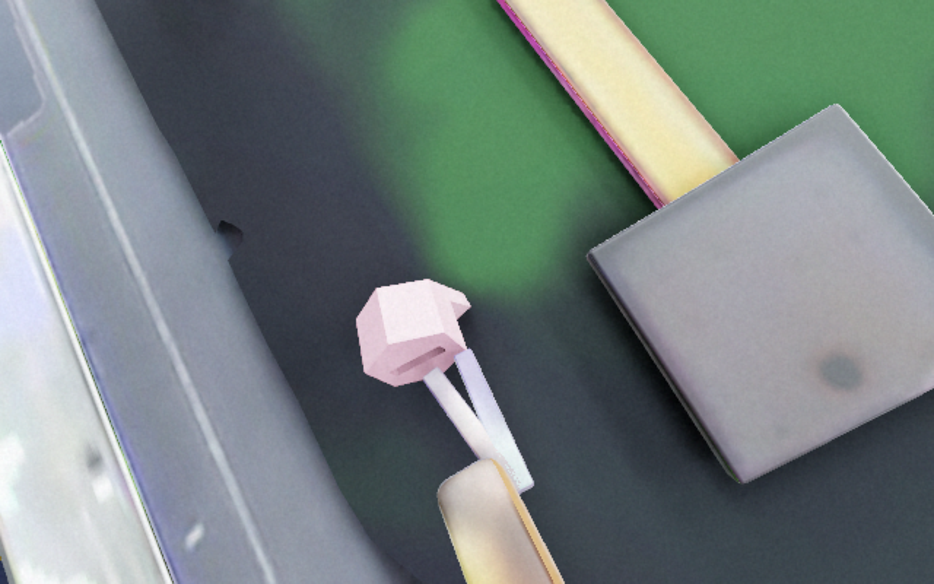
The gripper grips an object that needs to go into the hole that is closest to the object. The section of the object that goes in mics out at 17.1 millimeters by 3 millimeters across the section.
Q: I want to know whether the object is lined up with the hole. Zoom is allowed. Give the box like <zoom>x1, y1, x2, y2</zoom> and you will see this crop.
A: <zoom>230, 214, 600, 584</zoom>
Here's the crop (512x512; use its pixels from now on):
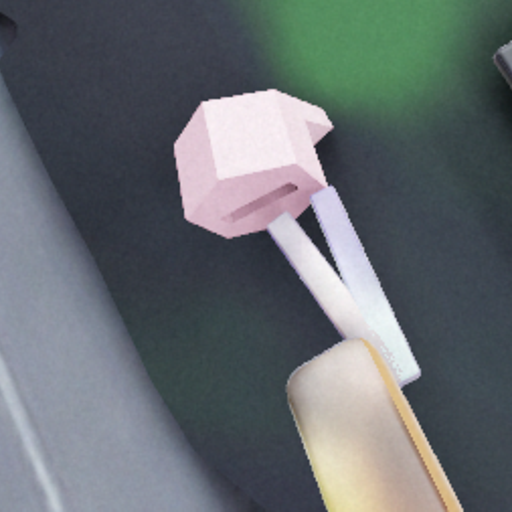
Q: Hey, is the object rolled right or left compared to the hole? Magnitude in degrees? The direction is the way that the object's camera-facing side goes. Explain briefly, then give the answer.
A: Across its leading end, its midline runs from (265, 223) to (332, 185)
Matched to the hole, that would run from (268, 226) to (330, 181)
So it's rolled about 11° right
Final answer: right, 11°
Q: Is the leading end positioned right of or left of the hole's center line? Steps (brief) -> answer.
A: Leading end at (299, 204), hole at (259, 203)
Gap along the axis ≈ 3.3 mm
Pushed straight in, it lands at (295, 191)
Its miss has a component of 38.0 px right
Scale that way ≈ 4.52 px/mm
Offset = 38.0 / 4.52 = 8.4 mm
Final answer: right
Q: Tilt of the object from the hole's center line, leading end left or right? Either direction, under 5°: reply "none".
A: left
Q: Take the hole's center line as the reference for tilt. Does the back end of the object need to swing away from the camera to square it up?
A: Yes
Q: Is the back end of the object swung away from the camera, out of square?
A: No
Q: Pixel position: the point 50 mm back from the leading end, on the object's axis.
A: (416, 441)
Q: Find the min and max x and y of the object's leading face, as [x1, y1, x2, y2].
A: [262, 181, 334, 226]
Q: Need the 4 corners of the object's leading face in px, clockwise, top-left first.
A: (262, 220), (331, 181), (334, 189), (267, 226)
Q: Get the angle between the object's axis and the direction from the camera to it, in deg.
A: 55°
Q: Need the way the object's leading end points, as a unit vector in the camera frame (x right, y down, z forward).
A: [-0.40, -0.61, 0.68]
